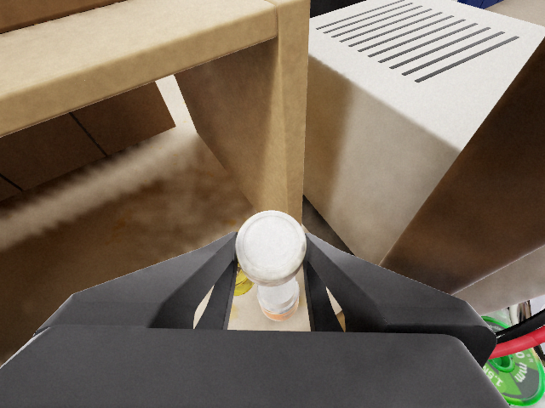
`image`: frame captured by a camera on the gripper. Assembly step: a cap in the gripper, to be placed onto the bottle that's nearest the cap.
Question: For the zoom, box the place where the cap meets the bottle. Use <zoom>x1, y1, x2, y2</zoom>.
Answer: <zoom>190, 210, 340, 360</zoom>
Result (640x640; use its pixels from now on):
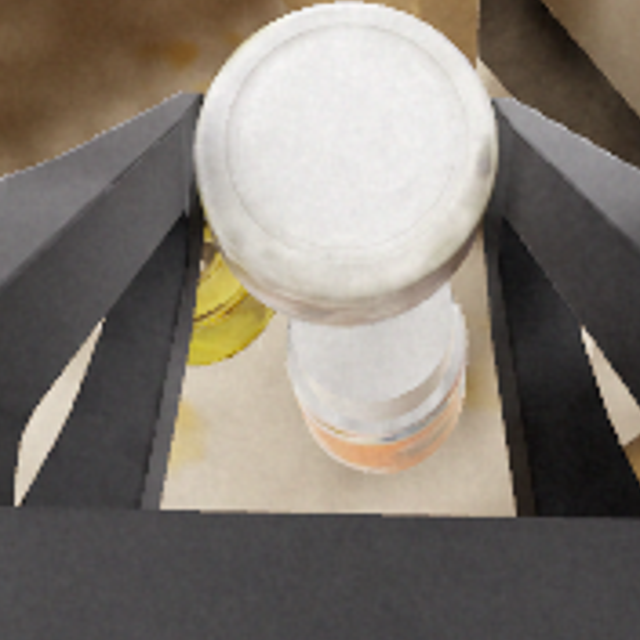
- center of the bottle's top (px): (371, 312)
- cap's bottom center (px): (345, 179)
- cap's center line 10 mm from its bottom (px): (346, 148)
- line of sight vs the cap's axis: 18 deg
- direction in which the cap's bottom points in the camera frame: [-0.01, 0.49, 0.87]
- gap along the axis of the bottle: 44.1 mm
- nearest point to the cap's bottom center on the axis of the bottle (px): (347, 188)
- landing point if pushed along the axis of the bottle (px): (369, 305)

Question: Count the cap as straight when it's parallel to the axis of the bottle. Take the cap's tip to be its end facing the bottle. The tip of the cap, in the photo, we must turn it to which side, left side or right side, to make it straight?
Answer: right

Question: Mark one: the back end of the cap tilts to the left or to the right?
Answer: right

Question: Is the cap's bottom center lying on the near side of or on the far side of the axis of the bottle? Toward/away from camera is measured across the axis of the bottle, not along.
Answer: far side

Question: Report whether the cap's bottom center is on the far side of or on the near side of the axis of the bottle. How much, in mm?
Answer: 1.1 mm to the far side

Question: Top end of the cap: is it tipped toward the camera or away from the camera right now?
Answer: toward
